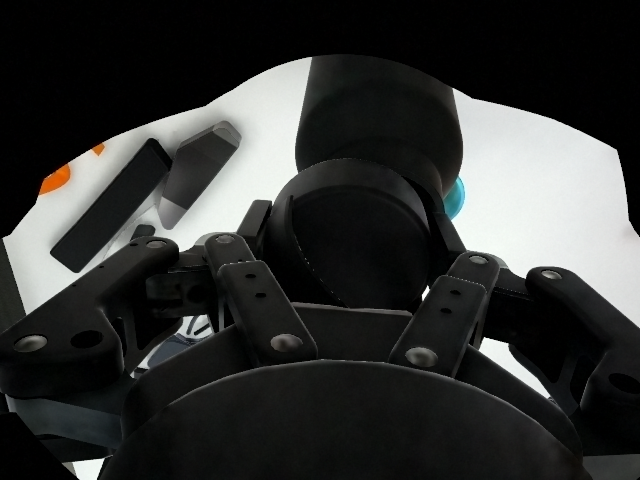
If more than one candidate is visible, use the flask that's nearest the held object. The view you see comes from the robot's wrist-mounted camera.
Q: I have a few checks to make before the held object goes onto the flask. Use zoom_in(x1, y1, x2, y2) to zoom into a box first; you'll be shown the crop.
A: zoom_in(200, 120, 510, 430)
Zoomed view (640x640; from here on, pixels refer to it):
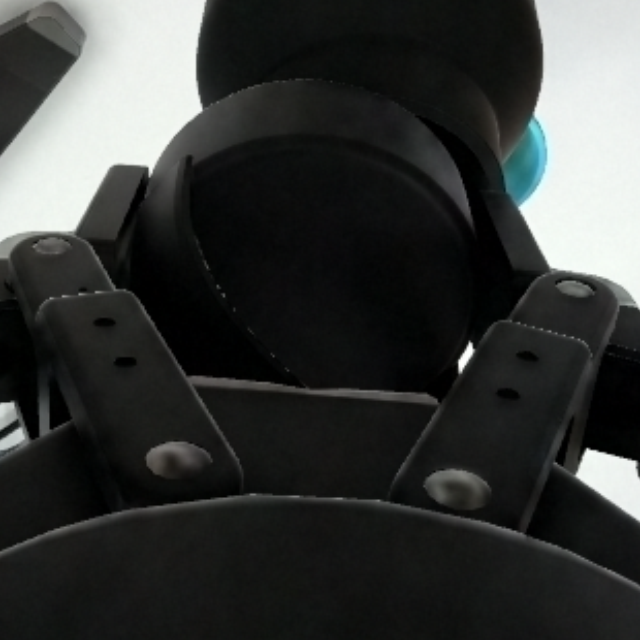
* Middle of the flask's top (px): [366, 205]
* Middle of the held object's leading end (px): [304, 228]
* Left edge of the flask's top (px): [228, 200]
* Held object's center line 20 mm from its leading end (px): [302, 289]
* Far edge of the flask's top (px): [359, 296]
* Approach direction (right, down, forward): [0.09, -0.71, 0.69]
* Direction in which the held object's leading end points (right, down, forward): [0.06, -0.53, 0.84]
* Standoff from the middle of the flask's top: 7.9 mm
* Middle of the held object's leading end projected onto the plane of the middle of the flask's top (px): [306, 199]
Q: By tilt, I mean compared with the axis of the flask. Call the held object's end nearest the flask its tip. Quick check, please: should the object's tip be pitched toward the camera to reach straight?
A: Yes
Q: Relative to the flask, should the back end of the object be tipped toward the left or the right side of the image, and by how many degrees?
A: Toward the left side, 2.0 degrees
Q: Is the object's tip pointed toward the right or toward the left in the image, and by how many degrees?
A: Toward the left, 2.0°
